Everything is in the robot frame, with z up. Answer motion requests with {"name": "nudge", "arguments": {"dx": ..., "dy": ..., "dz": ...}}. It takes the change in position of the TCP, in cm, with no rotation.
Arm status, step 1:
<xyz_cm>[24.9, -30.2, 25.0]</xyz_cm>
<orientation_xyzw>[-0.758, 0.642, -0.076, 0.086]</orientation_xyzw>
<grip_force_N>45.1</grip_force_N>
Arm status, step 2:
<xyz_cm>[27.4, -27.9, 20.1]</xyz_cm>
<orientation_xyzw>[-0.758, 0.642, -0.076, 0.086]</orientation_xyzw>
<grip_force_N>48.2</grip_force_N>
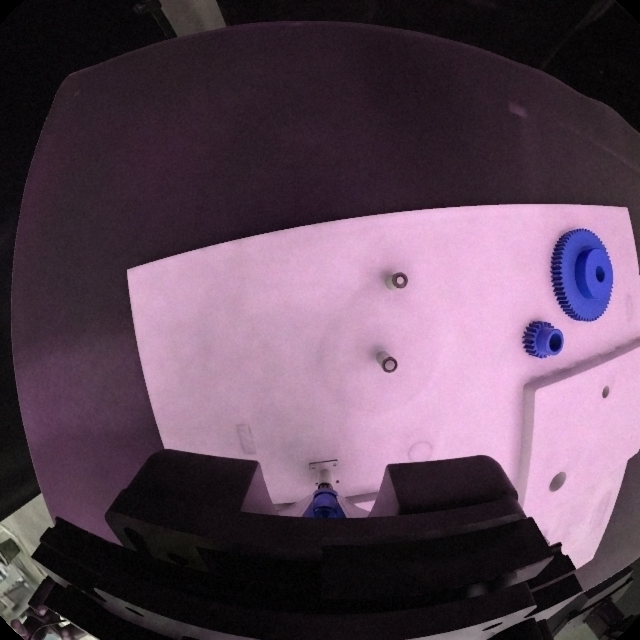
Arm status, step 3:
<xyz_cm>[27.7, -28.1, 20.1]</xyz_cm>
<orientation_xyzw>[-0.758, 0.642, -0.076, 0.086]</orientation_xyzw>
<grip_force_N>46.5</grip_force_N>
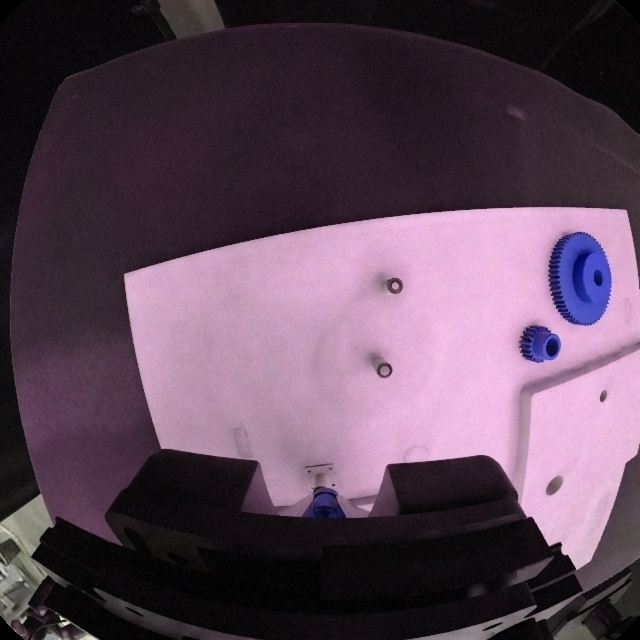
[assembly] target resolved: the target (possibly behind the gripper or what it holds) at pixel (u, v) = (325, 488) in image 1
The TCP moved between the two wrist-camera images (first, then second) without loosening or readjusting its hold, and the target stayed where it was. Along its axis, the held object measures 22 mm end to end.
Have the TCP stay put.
{"name": "nudge", "arguments": {"dx": 0.0, "dy": 0.0, "dz": 0.0}}
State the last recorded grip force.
46.5 N
